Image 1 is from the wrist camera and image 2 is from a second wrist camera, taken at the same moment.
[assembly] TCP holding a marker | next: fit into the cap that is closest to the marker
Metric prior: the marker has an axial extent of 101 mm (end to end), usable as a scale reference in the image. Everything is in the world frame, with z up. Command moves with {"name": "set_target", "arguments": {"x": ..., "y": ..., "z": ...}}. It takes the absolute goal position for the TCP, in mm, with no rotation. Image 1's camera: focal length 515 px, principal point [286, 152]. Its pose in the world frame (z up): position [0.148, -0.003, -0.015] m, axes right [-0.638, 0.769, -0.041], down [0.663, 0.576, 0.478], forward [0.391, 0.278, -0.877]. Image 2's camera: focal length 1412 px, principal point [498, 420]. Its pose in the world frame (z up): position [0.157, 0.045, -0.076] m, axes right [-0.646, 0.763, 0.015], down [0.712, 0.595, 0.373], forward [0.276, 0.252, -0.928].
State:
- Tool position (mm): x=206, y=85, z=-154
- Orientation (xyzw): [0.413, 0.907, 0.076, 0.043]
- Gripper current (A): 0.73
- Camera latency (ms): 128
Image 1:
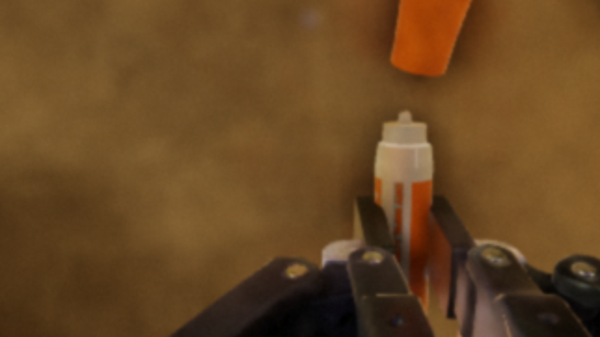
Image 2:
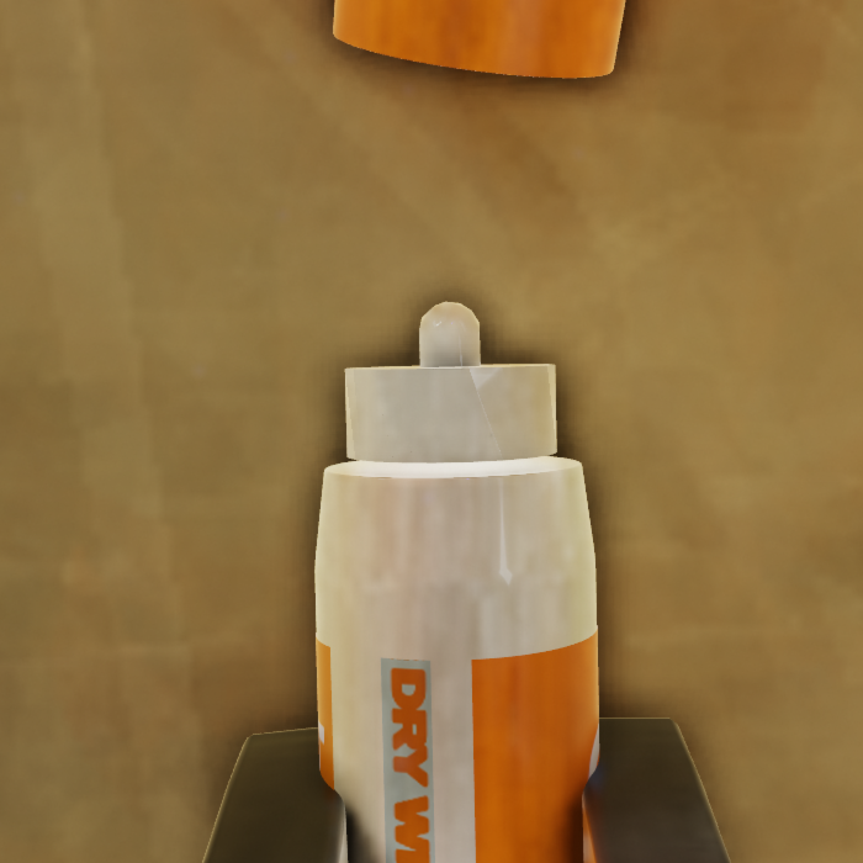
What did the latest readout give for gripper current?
0.73 A
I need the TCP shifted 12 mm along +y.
{"name": "set_target", "arguments": {"x": 206, "y": 97, "z": -154}}
